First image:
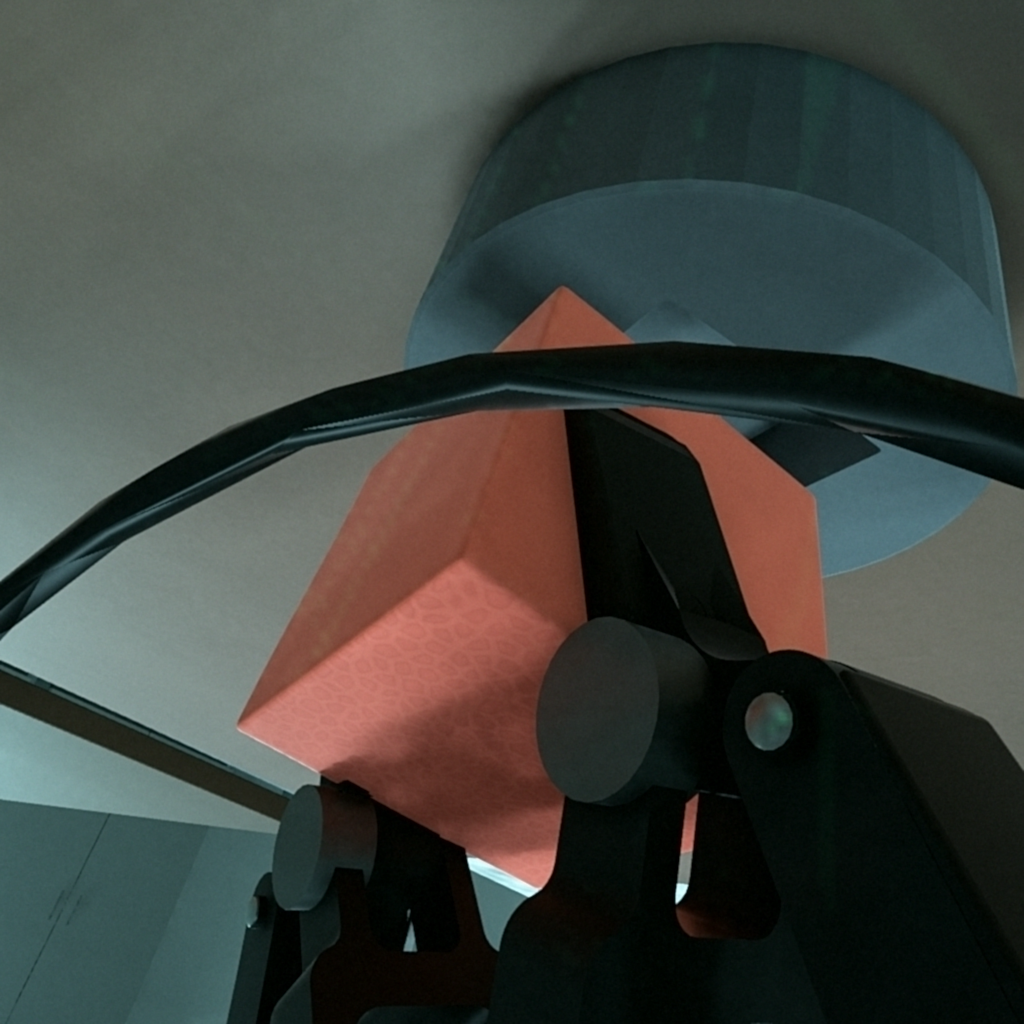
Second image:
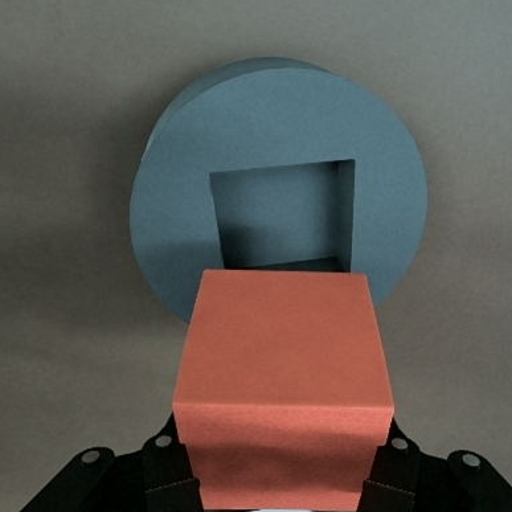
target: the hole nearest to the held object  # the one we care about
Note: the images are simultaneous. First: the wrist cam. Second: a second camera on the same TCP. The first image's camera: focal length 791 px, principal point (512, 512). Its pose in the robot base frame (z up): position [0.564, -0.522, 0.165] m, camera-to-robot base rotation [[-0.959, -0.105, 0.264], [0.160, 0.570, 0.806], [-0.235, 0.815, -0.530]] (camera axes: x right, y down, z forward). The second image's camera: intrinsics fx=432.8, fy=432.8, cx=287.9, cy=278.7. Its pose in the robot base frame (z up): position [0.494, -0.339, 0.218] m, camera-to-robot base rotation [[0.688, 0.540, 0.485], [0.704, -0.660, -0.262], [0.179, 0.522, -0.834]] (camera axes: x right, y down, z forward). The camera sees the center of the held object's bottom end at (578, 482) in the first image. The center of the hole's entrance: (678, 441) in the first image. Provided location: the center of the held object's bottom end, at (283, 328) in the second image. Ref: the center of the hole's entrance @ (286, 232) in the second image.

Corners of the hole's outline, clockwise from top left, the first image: (502, 434), (669, 293), (883, 450), (685, 543)
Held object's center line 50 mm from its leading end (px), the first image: (525, 708)
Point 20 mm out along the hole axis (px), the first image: (667, 511)
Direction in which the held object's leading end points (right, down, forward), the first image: [0.21, -0.69, 0.69]
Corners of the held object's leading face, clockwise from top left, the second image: (203, 268), (366, 272), (348, 376), (216, 373)
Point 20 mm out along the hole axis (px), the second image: (295, 253)
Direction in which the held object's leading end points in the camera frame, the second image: [0.00, -0.62, 0.79]
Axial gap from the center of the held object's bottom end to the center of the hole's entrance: 32.3 mm
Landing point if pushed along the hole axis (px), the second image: (272, 286)
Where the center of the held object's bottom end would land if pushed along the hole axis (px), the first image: (607, 361)
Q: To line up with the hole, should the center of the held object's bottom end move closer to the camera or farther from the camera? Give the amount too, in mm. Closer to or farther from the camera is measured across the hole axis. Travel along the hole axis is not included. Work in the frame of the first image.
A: Farther, 22.0 mm
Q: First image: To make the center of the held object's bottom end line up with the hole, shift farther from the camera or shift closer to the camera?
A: Farther
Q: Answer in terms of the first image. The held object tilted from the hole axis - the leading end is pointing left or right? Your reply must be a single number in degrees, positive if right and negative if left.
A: -1
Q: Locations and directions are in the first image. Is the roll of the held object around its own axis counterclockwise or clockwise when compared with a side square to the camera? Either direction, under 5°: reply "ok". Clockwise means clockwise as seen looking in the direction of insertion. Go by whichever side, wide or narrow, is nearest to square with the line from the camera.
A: Clockwise
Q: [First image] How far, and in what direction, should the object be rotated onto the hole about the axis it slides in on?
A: 3 degrees counterclockwise
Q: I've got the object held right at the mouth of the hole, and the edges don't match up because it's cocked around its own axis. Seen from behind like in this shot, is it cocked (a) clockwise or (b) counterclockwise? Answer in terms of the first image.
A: a
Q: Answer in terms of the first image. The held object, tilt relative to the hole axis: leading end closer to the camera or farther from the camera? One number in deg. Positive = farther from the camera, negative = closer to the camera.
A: +12
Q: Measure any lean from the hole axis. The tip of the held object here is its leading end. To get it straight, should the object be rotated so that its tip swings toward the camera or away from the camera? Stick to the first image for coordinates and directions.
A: Toward the camera
